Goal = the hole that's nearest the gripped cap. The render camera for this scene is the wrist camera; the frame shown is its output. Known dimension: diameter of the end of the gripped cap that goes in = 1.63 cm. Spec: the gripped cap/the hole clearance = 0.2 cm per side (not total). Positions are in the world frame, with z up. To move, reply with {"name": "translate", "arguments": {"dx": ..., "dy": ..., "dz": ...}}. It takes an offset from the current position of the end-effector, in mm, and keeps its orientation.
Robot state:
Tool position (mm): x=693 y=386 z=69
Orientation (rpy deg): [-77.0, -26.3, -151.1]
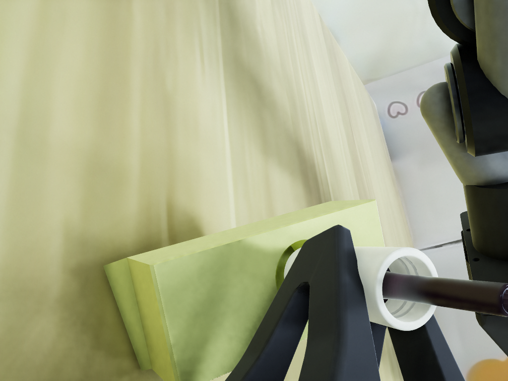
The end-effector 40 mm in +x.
{"name": "translate", "arguments": {"dx": 40, "dy": 0, "dz": 0}}

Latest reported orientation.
[-77.0, -26.3, -151.1]
